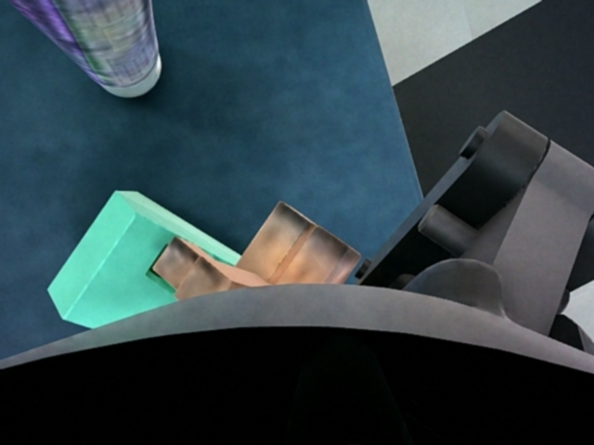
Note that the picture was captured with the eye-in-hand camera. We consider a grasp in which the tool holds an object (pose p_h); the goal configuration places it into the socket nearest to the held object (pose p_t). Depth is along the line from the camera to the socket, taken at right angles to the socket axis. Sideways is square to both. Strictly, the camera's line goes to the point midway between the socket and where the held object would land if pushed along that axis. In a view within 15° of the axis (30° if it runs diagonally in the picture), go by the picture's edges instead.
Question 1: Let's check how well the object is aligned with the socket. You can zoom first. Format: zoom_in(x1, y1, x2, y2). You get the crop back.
zoom_in(90, 190, 260, 360)
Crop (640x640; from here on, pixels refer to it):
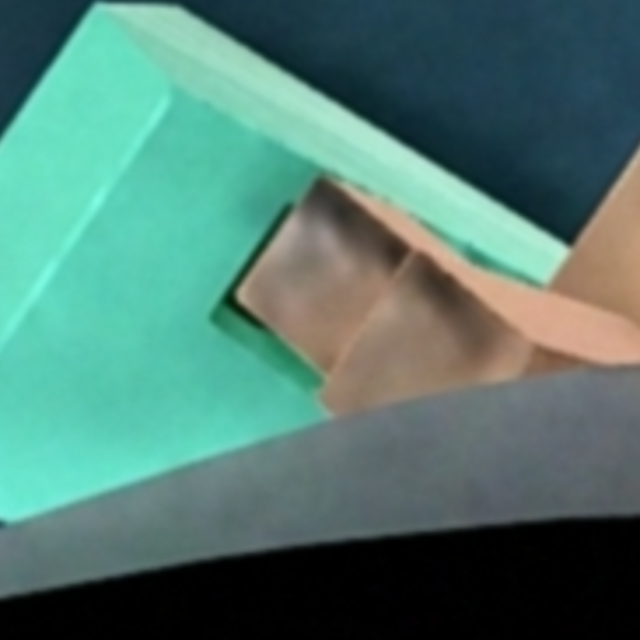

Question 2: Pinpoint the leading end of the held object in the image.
(356, 278)

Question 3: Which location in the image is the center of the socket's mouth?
(349, 323)

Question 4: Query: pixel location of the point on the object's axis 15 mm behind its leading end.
(456, 365)

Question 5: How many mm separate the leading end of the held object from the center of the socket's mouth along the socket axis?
9.1 mm

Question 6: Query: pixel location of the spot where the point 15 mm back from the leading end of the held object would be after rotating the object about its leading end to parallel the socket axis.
(426, 351)

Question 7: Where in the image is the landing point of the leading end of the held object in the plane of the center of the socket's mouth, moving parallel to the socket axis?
(316, 237)

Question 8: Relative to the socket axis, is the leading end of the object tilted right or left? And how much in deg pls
Left, 4.5°

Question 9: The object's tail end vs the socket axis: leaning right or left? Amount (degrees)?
Right, 4.5°

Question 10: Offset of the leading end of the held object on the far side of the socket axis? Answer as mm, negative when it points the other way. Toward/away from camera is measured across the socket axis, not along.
-10.7

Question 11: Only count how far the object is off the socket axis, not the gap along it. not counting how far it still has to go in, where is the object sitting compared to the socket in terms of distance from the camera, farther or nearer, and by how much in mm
nearer, 10.7 mm

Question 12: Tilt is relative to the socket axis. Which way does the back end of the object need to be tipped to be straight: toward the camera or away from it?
The back end needs to be tipped toward the camera.

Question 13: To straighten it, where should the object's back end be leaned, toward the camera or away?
It should be leaned toward the camera.
